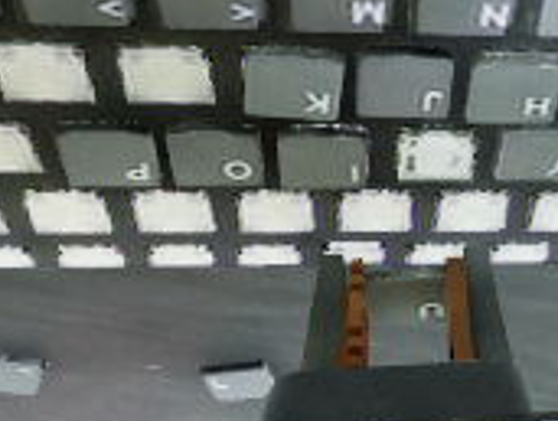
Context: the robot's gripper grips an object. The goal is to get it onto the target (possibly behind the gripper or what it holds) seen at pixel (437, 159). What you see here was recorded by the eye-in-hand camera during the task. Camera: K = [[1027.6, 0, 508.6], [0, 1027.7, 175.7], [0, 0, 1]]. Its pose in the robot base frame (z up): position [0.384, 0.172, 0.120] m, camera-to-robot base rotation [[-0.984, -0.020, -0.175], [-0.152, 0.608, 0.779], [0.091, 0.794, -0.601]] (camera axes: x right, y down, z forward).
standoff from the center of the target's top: 24.8 mm
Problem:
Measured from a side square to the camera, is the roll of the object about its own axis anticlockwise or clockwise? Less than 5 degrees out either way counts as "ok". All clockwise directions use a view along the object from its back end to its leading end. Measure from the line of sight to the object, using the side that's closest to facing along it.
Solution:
ok
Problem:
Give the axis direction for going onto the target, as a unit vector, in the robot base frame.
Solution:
[0.00, 0.00, -1.00]
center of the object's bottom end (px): [406, 292]
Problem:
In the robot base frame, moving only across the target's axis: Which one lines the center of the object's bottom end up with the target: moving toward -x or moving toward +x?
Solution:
-x
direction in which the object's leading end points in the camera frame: [-0.09, -0.80, 0.60]
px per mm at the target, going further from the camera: 3.4
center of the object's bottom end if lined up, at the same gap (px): [445, 275]
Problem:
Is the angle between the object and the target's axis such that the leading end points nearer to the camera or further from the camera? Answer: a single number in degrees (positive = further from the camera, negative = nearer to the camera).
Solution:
0
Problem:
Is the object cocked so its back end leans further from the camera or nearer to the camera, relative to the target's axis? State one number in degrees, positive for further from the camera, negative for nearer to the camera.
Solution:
0
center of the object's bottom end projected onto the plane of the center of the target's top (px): [401, 176]
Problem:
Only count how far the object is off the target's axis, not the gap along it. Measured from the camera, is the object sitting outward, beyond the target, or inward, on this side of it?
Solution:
Outward
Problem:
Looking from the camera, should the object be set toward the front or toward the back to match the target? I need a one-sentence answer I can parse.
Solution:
It should be set toward the front.
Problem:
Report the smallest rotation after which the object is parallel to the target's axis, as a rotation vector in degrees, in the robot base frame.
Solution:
[0, 0, 0]
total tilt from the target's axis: 0 degrees
